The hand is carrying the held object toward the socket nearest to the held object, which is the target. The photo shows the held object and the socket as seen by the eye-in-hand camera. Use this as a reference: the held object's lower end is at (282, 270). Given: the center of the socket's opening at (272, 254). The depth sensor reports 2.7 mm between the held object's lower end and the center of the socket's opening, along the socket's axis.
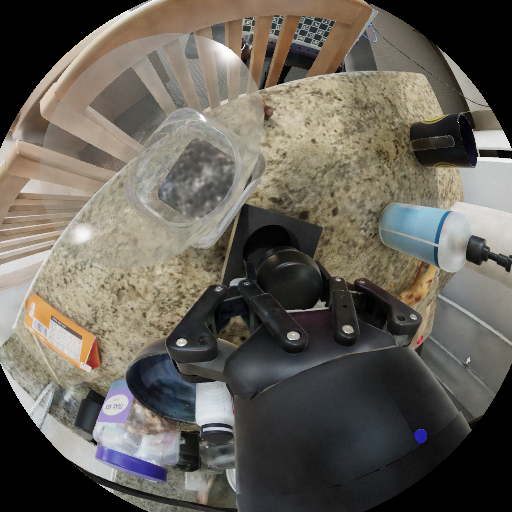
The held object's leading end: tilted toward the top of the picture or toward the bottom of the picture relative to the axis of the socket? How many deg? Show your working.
Leading end at (282, 270)
30 mm back along its center line: (289, 283)
If it were straight, that would be at (292, 284)
The difference has a component of 0.4 px toward the top of the picture
At about 1.16 px/mm, that's 0.4 / 1.16 = 0.3 mm
Its rear end leans asin(0.3 / 30) = 1° that way, so its leading end points toward the bottom of the picture
Answer: 1 deg down
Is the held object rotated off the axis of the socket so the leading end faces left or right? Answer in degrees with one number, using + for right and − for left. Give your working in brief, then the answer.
Leading end at (282, 270)
30 mm back along its center line: (289, 283)
If it were straight, that would be at (292, 284)
The difference has a component of 3.6 px left
At about 1.21 px/mm, that's 3.6 / 1.21 = 3.0 mm
Its rear end leans asin(3.0 / 30) = 6° that way, so its leading end points right
Answer: 6
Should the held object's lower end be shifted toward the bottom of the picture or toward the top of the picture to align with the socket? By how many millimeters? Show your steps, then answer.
Leading end at (282, 270), socket at (272, 254)
Gap along the axis ≈ 2.7 mm
Pushed straight in, it lands at (281, 269)
Its miss has a component of 15.7 px toward the bottom of the picture
Scale that way ≈ 1.03 px/mm
Offset = 15.7 / 1.03 = 15.2 mm
Answer: 15.2 mm up
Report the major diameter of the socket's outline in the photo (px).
59
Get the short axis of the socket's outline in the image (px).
55
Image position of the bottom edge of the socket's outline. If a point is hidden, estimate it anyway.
(271, 281)
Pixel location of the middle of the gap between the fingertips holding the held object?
(282, 269)
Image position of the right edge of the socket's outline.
(300, 253)
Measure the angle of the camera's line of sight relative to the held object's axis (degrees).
23
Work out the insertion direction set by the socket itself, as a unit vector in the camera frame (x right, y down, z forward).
[-0.15, -0.29, 0.95]
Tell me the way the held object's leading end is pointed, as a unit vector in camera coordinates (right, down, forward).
[-0.05, -0.28, 0.96]
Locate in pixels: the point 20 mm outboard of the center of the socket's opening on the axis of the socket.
(278, 261)
